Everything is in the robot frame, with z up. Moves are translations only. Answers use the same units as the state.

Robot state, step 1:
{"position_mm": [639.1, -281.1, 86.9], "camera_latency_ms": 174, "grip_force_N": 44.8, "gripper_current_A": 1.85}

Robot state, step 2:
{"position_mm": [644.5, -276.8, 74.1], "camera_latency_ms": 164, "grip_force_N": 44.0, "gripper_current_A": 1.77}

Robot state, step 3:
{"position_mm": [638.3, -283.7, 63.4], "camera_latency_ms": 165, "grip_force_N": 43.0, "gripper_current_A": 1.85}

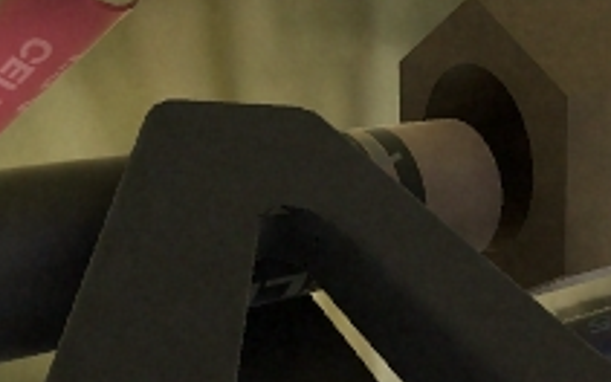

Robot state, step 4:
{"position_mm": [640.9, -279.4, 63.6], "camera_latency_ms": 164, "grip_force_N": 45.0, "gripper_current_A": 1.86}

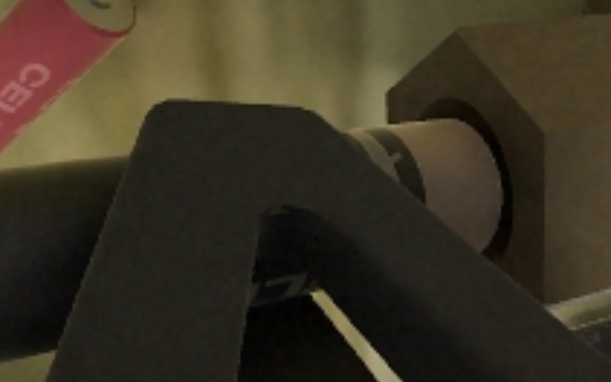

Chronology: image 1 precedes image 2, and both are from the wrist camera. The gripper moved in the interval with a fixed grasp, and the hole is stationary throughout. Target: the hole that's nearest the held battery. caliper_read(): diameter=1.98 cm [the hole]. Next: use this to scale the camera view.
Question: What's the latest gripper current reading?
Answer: 1.86 A
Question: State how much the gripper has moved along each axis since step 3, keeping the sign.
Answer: [2.6, 4.3, 0.2]
